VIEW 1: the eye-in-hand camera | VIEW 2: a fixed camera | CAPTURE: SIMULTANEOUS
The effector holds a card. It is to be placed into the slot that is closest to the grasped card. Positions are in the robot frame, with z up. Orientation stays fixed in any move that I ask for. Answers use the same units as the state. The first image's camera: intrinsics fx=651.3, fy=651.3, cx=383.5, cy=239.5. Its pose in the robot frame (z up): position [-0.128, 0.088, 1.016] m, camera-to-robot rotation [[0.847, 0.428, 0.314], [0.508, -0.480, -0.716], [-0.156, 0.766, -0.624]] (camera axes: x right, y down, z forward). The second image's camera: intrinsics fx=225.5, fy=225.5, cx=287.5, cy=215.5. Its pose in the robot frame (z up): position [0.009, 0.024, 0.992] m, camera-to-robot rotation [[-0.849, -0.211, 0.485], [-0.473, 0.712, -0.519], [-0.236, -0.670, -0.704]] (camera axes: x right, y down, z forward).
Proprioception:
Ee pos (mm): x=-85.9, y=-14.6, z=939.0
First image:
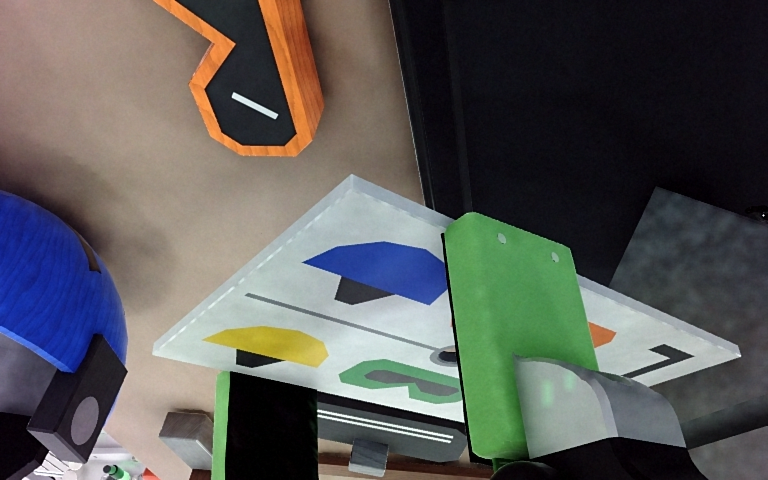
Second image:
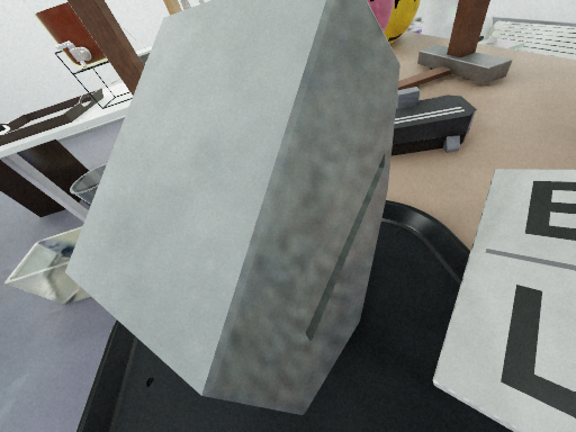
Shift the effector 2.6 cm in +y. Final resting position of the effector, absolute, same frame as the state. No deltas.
x=-85.9, y=11.4, z=939.0
